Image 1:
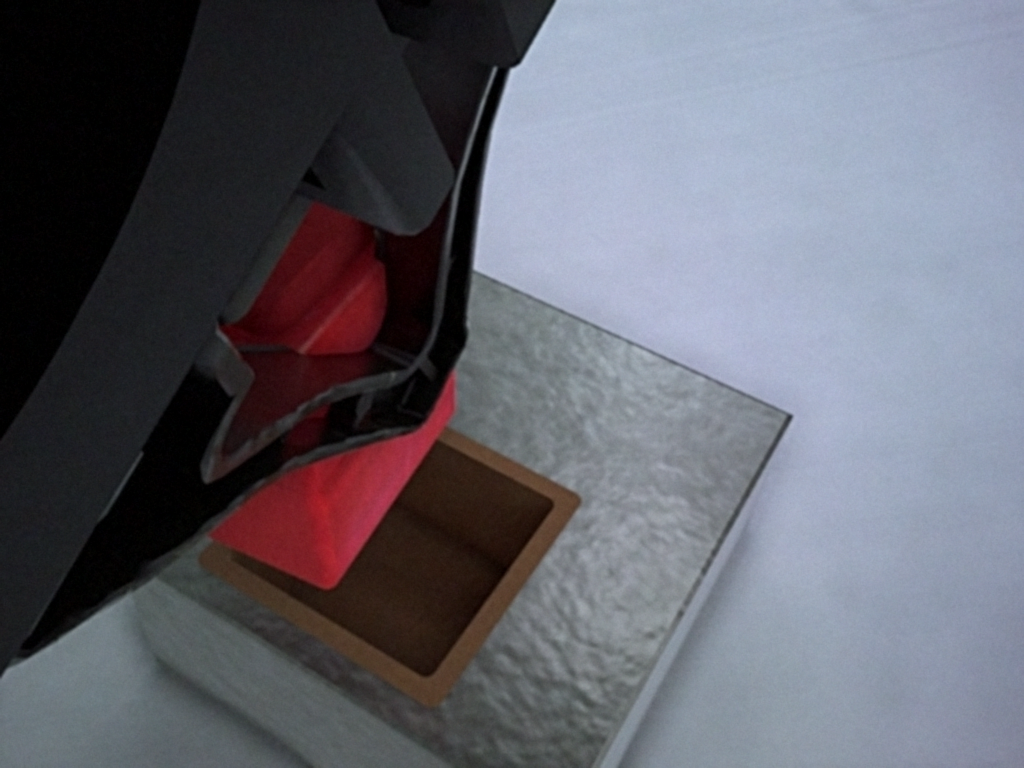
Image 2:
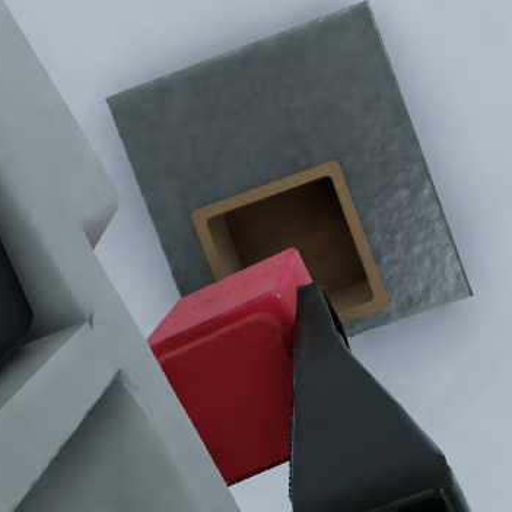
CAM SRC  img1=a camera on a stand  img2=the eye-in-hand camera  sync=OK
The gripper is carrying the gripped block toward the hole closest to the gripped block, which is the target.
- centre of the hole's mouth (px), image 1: [397, 528]
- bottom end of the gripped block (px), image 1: [291, 447]
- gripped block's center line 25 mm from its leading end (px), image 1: [261, 302]
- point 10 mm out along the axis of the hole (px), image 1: [396, 487]
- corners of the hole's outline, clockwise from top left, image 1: [371, 405], [557, 502], [428, 680], [224, 555]
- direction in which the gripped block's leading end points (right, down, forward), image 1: [-0.03, 0.68, 0.73]
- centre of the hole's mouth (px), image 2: [289, 259]
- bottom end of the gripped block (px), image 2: [264, 333]
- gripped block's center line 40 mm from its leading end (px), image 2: [237, 403]
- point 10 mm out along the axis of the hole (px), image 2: [287, 267]
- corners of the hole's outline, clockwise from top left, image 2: [204, 219], [330, 174], [375, 299], [250, 342]
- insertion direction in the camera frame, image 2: [0.05, -0.07, 1.00]
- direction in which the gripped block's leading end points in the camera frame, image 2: [0.08, -0.11, 0.99]
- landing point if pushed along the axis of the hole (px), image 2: [273, 307]
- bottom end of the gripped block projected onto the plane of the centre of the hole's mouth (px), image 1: [305, 551]
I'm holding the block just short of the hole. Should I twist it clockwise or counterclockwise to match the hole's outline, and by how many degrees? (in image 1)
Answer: Clockwise, 6 degrees.
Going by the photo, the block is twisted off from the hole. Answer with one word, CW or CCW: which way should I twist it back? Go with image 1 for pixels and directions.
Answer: CW
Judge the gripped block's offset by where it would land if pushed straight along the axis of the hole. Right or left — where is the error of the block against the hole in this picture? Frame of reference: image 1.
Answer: Left
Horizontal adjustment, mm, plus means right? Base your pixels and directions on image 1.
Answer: 13.4 mm
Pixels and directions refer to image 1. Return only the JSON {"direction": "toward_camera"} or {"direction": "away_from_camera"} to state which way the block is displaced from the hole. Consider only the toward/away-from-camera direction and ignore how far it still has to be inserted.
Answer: {"direction": "toward_camera"}
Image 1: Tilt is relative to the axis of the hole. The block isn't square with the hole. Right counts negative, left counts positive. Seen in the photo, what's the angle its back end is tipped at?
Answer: 3°
